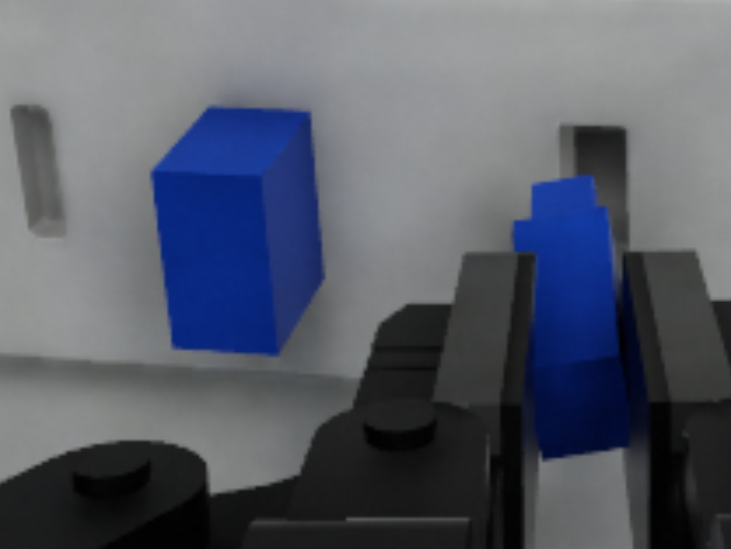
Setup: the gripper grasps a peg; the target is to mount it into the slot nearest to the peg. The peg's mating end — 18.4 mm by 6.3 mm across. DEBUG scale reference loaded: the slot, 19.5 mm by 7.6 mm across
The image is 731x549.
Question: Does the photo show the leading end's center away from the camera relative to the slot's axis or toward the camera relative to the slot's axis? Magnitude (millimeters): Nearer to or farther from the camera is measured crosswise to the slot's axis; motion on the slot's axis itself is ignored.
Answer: Toward, 0.2 mm
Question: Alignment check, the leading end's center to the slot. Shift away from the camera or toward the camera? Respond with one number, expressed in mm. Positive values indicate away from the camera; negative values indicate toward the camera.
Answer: +0.2
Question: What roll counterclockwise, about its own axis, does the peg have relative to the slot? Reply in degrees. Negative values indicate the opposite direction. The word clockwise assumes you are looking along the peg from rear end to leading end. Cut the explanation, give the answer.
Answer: +9
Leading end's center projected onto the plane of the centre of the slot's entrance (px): [594, 205]
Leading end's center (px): [577, 257]
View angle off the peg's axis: 30°
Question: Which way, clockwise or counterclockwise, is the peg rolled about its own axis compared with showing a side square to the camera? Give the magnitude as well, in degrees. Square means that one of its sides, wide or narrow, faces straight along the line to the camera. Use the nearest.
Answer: Counterclockwise, 9°
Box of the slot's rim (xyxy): [557, 124, 629, 287]
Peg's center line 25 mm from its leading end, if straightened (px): [533, 393]
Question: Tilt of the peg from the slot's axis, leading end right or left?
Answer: Left
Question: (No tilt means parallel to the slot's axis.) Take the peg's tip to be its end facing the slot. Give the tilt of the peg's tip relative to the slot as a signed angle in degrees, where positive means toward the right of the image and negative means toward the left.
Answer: -9°
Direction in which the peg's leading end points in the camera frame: [-0.03, -0.37, 0.93]
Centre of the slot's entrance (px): [593, 207]
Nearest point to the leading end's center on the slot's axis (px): [576, 259]
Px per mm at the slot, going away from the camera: 8.1
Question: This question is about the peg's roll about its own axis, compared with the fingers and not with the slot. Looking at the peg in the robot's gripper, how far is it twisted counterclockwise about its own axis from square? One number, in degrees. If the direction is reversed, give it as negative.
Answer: +10
